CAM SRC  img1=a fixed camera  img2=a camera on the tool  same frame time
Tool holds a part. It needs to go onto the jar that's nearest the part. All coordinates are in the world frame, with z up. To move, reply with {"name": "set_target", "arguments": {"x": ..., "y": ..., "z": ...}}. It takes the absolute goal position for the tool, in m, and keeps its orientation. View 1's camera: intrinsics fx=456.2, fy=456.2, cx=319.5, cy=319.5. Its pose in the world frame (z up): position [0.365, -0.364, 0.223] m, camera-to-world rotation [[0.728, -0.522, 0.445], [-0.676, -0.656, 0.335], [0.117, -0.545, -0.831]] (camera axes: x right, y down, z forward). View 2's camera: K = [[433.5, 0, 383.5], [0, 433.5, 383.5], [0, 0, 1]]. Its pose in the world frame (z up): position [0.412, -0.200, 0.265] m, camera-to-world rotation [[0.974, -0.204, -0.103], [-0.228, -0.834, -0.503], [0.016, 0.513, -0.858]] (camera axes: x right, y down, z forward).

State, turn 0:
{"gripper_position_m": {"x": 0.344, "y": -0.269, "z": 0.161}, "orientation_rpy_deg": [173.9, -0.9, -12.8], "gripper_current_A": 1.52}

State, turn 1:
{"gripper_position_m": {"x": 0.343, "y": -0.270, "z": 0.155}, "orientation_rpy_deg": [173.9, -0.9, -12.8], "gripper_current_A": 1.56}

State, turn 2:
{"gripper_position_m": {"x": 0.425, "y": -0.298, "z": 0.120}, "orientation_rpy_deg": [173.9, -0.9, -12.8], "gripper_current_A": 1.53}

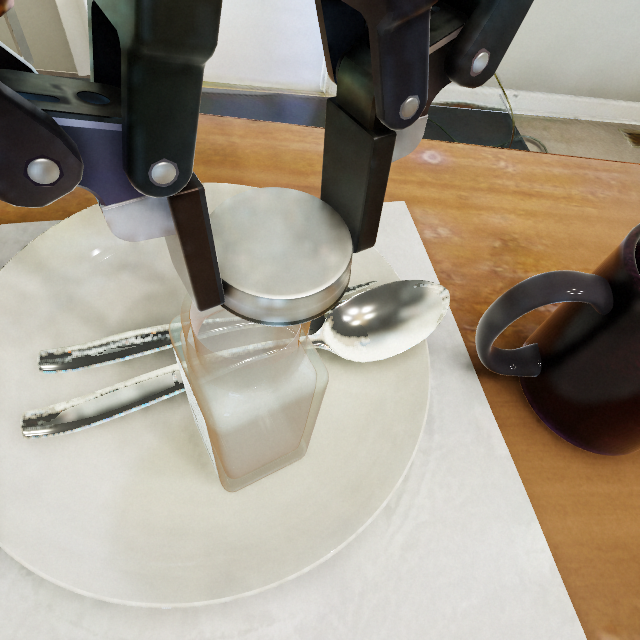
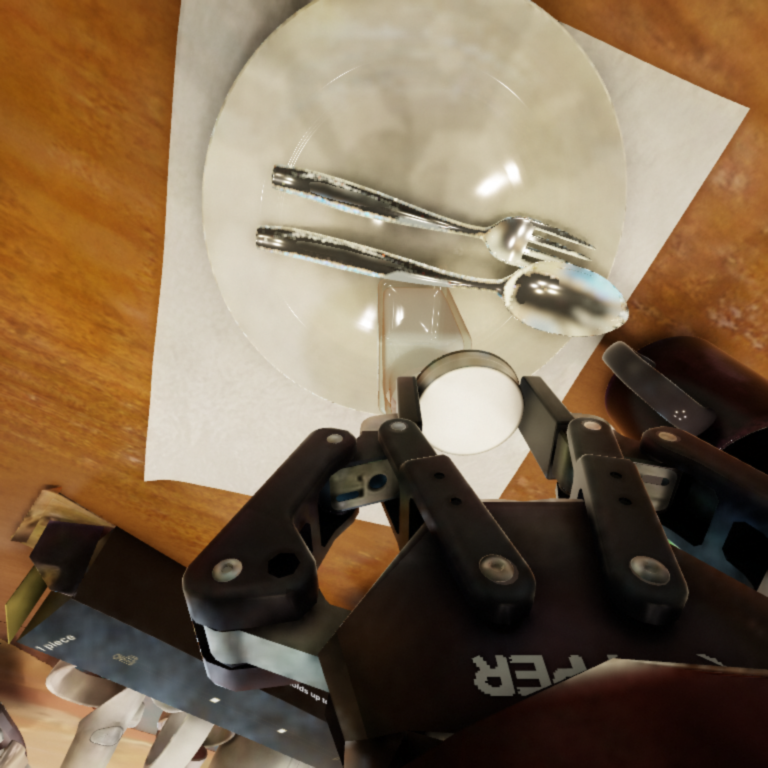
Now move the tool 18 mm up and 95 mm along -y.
{"name": "set_target", "arguments": {"x": 0.425, "y": -0.393, "z": 0.138}}
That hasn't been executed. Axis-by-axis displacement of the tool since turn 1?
{"x": 0.082, "y": -0.028, "z": -0.035}
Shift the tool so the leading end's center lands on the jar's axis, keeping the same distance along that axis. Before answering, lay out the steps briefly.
Now at {"x": 0.425, "y": -0.298, "z": 0.120}
Move by {"x": -0.014, "y": -0.004, "z": 0.000}
x: 0.425 - 0.014 = 0.411
y: -0.298 - 0.004 = -0.302
z: 0.120 + 0.000 = 0.120
=> {"name": "set_target", "arguments": {"x": 0.411, "y": -0.302, "z": 0.120}}
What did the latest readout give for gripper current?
1.53 A
